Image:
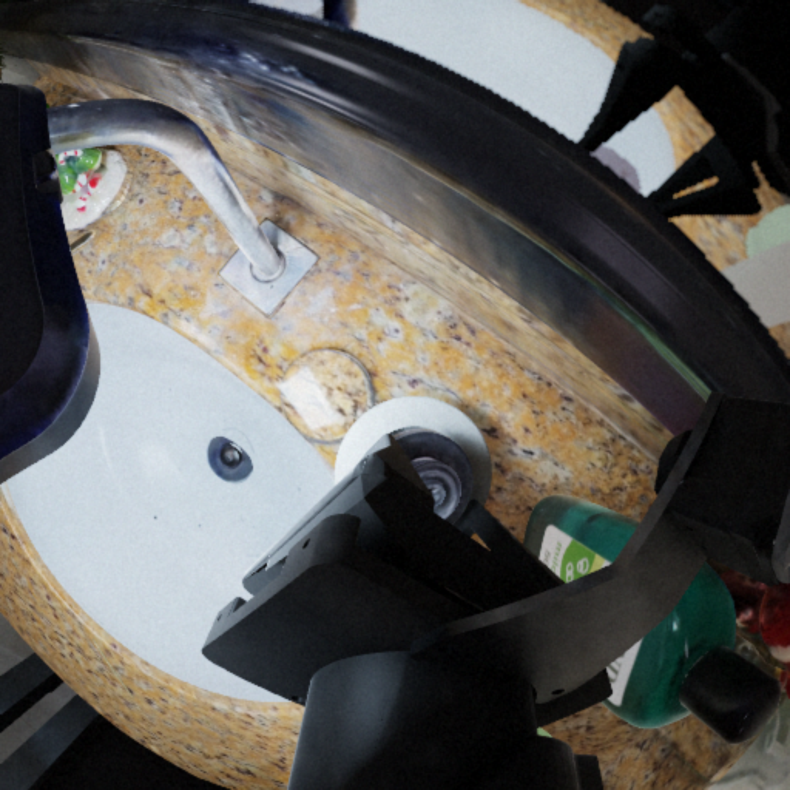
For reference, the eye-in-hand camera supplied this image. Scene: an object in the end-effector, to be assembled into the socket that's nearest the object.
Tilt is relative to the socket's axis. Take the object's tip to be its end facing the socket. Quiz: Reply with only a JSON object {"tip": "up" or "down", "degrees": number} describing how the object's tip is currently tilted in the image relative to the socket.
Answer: {"tip": "up", "degrees": 4}
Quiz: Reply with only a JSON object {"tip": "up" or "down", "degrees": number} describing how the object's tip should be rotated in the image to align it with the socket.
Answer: {"tip": "down", "degrees": 4}
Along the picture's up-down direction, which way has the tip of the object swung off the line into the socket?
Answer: Upward
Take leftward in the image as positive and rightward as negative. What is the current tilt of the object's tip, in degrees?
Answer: 13°
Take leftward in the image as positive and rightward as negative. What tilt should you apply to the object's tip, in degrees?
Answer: -13°
